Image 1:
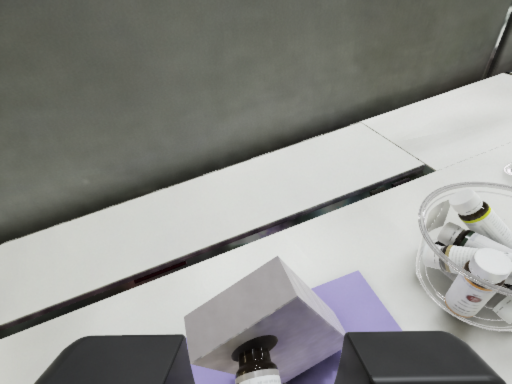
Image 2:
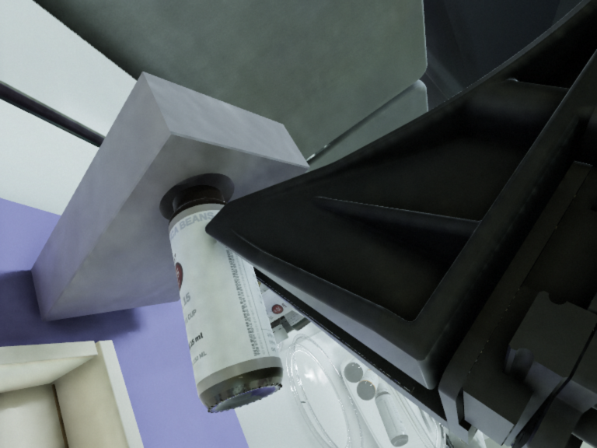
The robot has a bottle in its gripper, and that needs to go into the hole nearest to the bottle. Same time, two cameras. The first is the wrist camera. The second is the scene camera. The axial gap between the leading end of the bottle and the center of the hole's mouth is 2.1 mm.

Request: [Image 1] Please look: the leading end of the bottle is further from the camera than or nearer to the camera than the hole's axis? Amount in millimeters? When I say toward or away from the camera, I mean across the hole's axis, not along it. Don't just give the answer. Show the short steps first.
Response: Image 1: leading end at (253, 353), hole at (255, 348)
Image 2: leading end at (198, 201), hole at (198, 199)
Let g be the gap along the axis, d the offset away from image 1's camera, and s the offset to the right in image 1
s ≈ -1.6 mm
In image 1 it looks 1.8 mm out along the axis: 0.94 g + 0.34 d = 1.8
In image 2 it looks -0.4 mm across the axis (right is positive): -0.93 d + 0.36 s = -0.4
Solving: g = 2.0 mm, d = -0.2 mm
Final answer: 0.2 mm nearer

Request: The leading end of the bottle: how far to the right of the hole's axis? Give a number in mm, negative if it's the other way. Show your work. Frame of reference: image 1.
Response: Leading end at (253, 353), hole at (255, 348)
Gap along the axis ≈ 2.1 mm
Pushed straight in, it lands at (252, 349)
Its miss has a component of 2.8 px to the left
Scale that way ≈ 1.75 px/mm
Offset = 2.8 / 1.75 = 1.6 mm
Final answer: -1.6

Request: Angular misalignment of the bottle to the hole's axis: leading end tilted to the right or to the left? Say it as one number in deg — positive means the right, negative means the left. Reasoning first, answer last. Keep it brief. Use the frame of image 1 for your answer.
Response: Leading end at (253, 353)
10 mm back along its center line: (256, 373)
If it were straight, that would be at (259, 372)
The difference has a component of 2.9 px to the left
At about 1.87 px/mm, that's 2.9 / 1.87 = 1.6 mm
Its rear end leans asin(1.6 / 10) = 9° that way, so its leading end points to the right
Final answer: 9

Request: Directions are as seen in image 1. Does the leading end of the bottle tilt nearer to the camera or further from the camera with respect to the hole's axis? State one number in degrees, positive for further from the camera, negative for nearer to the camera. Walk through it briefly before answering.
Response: If it were straight, the bottle would be seen about 71° from end-on
It's seen about 76° from end-on
Its rear end leans 76 - 71 = 5° further from the camera, so its leading end points nearer to the camera
Final answer: -5
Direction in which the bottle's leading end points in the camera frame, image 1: [-0.18, -0.70, 0.69]
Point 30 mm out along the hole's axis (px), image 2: (229, 266)
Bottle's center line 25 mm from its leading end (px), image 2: (212, 259)
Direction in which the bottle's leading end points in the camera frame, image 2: [-0.32, -0.80, 0.51]
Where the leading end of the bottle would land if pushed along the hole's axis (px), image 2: (196, 197)

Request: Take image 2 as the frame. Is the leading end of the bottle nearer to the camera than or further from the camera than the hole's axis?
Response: Nearer

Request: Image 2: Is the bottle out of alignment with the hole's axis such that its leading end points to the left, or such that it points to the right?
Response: Right

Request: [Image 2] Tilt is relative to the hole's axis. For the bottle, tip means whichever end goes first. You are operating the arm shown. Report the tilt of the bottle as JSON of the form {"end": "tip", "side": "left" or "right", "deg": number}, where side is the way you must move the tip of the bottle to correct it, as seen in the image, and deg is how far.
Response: {"end": "tip", "side": "left", "deg": 8}
